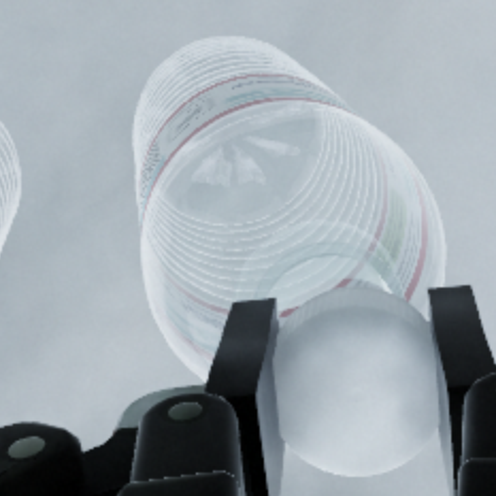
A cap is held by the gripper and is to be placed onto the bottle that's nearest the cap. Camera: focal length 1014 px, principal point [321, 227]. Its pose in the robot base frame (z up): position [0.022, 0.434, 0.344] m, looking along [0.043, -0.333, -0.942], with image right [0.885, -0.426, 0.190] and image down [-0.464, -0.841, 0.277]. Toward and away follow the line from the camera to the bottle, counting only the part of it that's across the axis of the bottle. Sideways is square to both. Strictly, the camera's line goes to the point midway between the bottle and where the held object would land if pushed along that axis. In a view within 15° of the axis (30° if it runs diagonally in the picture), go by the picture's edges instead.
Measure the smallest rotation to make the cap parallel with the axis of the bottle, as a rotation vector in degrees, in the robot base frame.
[10, 9, 0]
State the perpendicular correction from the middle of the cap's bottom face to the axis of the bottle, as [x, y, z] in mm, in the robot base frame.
[-0.3, 2.4, 0.0]
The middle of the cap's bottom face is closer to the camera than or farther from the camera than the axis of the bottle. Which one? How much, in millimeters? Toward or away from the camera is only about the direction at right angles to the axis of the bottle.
Farther, 2.4 mm
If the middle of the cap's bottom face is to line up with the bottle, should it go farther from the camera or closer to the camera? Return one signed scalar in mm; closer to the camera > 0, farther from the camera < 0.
2.4
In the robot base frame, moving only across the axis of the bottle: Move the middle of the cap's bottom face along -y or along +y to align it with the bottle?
+y
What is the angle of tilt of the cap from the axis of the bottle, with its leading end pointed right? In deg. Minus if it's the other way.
9
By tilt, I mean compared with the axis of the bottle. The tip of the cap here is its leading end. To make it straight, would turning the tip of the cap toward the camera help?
Yes
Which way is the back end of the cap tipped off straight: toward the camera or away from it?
The back end is tipped toward the camera.
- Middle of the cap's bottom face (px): [356, 369]
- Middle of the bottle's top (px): [328, 321]
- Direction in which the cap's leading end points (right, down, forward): [0.03, -0.19, 0.98]
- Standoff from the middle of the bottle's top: 16.1 mm
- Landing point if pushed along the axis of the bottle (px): [335, 332]
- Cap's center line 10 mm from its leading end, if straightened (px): [371, 396]
